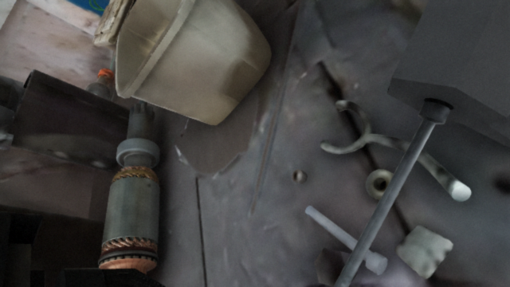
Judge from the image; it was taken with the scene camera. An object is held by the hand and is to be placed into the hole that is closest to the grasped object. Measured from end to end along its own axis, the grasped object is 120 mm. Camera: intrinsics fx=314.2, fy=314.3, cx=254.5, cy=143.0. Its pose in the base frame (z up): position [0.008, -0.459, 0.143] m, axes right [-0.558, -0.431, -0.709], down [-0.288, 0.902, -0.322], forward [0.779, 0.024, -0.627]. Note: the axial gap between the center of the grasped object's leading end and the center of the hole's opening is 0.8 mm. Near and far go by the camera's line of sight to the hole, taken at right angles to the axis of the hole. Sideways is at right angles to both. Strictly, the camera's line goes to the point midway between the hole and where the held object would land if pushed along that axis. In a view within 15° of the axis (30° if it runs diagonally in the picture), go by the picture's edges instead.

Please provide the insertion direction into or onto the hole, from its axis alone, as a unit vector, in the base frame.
[0.00, -1.00, 0.00]
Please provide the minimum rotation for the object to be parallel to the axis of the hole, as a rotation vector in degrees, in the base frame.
[3, 0, 3]
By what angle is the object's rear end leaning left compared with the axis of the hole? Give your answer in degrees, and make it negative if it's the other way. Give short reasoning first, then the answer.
Leading end at (437, 105)
50 mm back along its center line: (361, 250)
If it were straight, that would be at (364, 254)
The difference has a component of 4.1 px left
At about 3.55 px/mm, that's 4.1 / 3.55 = 1.2 mm
Its rear end leans asin(1.2 / 50) = 1° that way, so its leading end points right
=> +1
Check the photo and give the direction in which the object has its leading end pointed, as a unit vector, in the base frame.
[-0.05, -1.00, 0.06]
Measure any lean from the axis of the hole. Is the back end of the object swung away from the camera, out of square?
Yes
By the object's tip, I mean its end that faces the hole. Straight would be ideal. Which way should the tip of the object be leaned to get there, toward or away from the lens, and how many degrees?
Away from the lens, 4°
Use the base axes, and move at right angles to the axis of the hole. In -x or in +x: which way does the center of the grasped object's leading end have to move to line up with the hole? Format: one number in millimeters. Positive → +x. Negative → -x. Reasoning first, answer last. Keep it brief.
Move right ≈ 0.1 mm, along [-0.90, 0.00, -0.44]
Move away from the camera ≈ 0.6 mm, along [0.44, 0.00, -0.90]
x: 0.1 × -0.9 + 0.6 × 0.44 = 0.2 mm
=> +0.2
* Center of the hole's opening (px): (438, 104)
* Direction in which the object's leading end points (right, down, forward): [0.42, -0.90, -0.10]
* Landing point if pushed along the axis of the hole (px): (438, 103)
